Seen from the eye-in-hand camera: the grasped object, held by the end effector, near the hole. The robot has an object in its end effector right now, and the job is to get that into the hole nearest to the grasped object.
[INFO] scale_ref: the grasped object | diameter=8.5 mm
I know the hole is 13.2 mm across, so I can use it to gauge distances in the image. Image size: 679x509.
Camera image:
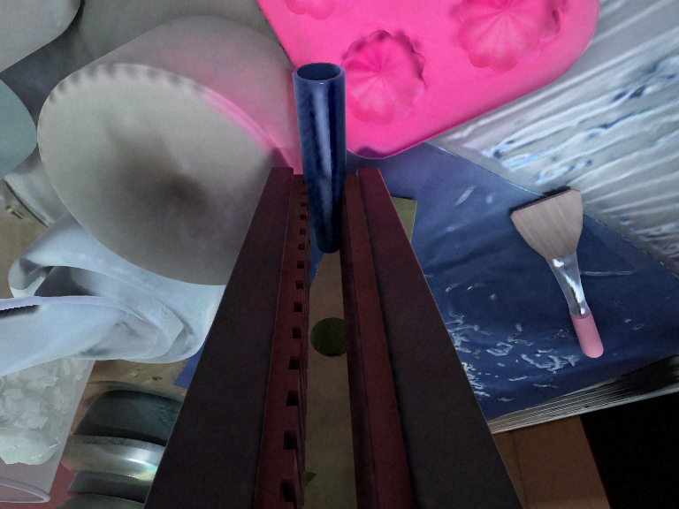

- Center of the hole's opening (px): (332, 336)
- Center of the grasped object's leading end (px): (329, 246)
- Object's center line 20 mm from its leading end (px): (325, 176)
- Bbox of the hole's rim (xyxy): [310, 317, 354, 356]
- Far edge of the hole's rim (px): (332, 317)
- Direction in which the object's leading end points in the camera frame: [0.02, 0.68, 0.73]
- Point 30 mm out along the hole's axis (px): (331, 267)
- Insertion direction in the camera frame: [0.00, 0.70, 0.71]
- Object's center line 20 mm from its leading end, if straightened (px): (327, 175)
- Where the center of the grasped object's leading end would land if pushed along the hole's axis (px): (330, 323)
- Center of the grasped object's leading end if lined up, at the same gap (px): (331, 259)
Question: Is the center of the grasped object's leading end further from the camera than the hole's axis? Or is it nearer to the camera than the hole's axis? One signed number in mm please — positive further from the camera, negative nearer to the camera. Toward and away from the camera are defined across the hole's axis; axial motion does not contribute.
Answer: 4
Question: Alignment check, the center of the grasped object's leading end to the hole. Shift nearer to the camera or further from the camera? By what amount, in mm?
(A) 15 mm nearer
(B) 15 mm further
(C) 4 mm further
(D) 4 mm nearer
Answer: D
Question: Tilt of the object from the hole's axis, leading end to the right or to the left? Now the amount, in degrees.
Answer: 1.5 degrees right
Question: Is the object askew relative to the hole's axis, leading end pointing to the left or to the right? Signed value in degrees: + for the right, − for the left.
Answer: 1.5
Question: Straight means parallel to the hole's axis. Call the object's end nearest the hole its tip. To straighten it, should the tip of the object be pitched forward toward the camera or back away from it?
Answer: The tip should be pitched forward toward the camera.
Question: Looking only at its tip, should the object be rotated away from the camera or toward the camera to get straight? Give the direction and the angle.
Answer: Toward the camera, 1.7°
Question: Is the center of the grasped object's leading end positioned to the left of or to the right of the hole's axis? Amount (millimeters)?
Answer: 0 mm
